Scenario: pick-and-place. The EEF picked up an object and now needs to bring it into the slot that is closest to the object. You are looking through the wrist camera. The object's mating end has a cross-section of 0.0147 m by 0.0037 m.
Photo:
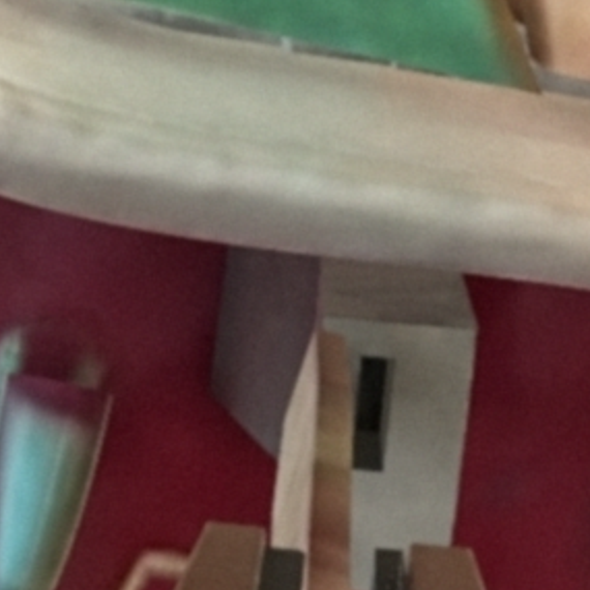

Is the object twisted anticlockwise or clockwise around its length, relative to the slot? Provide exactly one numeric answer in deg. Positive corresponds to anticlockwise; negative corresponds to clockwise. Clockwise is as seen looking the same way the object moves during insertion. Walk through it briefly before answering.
Across its leading end, its midline runs from [300, 373] to [329, 382]
Matched to the slot, that would run from [299, 376] to [329, 379]
So it's rolled about 13° clockwise
Answer: -13
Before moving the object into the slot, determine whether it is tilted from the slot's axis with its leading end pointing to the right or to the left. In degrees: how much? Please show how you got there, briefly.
Leading end at [314, 377]
50 mm back along its center line: [311, 525]
If it were straight, that would be at [311, 532]
The difference has a component of 0.8 px to the right
At about 10.52 px/mm, that's 0.8 / 10.52 = 0.1 mm
Its tail end leans asin(0.1 / 50) = 0° that way
Answer: 0 degrees
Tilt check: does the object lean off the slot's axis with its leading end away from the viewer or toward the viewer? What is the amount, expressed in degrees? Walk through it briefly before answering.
If it were straight, the object would be seen about 17° from end-on
It's seen about 17° from end-on
Its tail end leans 17 - 17 = 0°
Answer: 0 degrees
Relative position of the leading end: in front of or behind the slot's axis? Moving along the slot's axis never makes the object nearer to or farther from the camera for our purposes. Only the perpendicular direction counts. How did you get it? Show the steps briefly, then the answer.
Leading end at [314, 377], slot at [372, 414]
Gap along the axis ≈ 6.7 mm
Pushed straight in, it lands at [315, 362]
Its miss has a component of 53.7 px toward the viewer
Scale that way ≈ 7.53 px/mm
Offset = 53.7 / 7.53 = 7.1 mm
Answer: In front
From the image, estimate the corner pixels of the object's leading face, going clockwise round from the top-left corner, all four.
[315, 326], [345, 335], [313, 428], [284, 419]
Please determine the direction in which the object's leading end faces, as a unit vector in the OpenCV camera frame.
[0.15, -0.26, 0.95]
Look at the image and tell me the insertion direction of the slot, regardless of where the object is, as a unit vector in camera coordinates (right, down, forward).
[0.15, -0.27, 0.95]
